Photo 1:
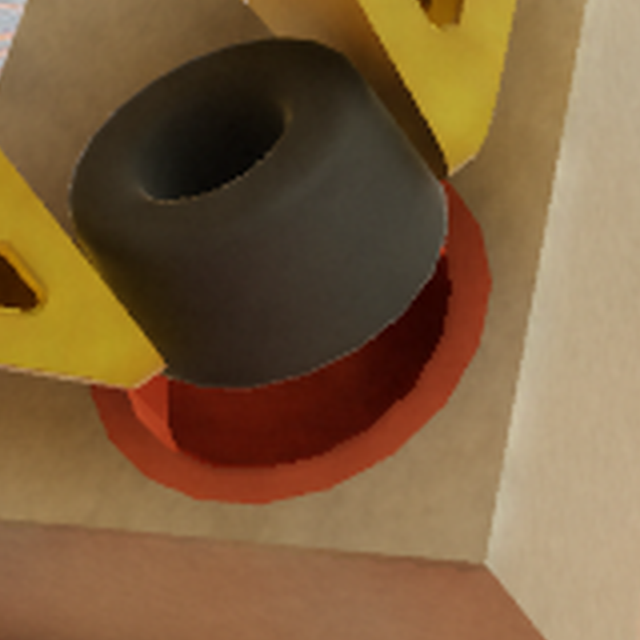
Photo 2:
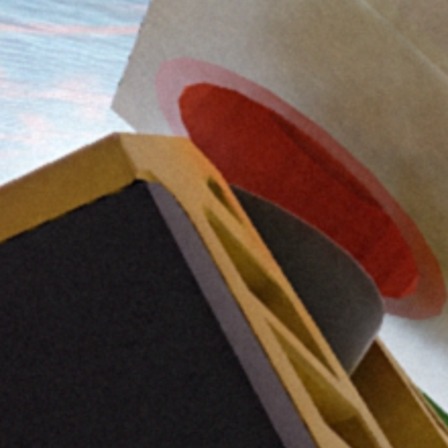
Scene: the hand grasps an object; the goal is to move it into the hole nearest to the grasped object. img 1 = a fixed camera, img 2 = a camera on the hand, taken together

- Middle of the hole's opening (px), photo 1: [276, 313]
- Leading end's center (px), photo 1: [285, 269]
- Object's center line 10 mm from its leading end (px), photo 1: [228, 174]
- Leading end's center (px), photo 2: [259, 246]
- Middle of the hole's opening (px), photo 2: [294, 194]
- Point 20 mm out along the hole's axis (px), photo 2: [144, 364]
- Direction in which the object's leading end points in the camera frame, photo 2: [0.47, -0.83, 0.31]
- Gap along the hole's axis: 4.9 mm
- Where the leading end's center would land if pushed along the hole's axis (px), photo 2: [294, 207]
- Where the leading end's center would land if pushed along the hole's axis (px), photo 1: [311, 303]
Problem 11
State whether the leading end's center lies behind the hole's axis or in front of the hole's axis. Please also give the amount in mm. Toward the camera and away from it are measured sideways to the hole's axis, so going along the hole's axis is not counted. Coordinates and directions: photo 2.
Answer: 2.7 mm behind
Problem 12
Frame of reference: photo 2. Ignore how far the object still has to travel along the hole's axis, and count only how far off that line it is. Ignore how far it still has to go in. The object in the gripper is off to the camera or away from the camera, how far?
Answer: Away from the camera, 2.7 mm.
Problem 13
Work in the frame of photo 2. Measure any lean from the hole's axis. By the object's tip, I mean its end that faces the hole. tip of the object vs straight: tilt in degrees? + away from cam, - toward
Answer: +3°
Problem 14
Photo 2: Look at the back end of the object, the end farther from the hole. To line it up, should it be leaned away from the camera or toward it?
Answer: Away
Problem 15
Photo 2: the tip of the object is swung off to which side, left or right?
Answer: left
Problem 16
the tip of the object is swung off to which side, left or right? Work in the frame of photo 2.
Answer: left
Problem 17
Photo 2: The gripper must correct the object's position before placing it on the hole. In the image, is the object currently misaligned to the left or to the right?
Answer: To the right
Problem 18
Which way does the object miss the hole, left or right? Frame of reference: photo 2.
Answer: right
